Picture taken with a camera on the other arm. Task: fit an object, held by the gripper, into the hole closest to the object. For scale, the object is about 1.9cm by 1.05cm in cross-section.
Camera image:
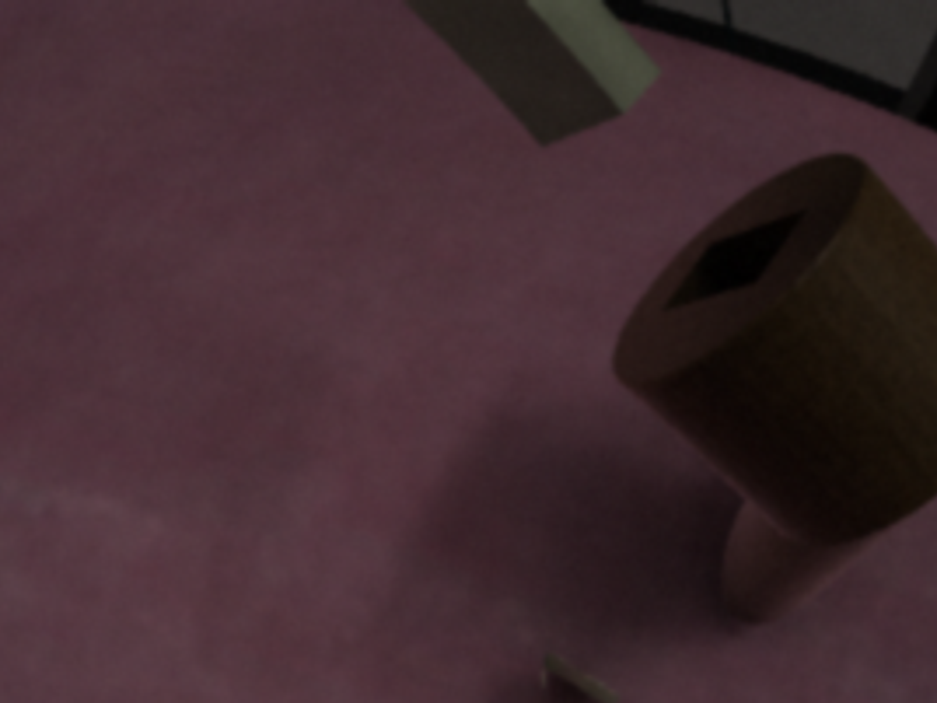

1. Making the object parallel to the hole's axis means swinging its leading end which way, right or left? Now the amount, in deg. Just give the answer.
5° right
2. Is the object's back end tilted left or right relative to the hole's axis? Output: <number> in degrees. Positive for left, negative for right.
-5
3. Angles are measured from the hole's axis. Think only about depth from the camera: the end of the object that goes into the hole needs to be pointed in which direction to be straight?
Toward the camera
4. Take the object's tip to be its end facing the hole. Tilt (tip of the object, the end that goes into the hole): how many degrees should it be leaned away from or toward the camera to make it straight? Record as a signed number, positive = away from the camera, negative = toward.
-7°
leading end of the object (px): (600, 109)
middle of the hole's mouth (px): (731, 261)
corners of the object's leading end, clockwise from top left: (579, 106), (662, 71), (624, 114), (542, 147)
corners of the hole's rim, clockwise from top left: (710, 243), (808, 208), (756, 282), (660, 312)
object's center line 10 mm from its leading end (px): (550, 58)
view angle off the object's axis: 77°
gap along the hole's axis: 29 mm
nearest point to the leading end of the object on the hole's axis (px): (584, 123)
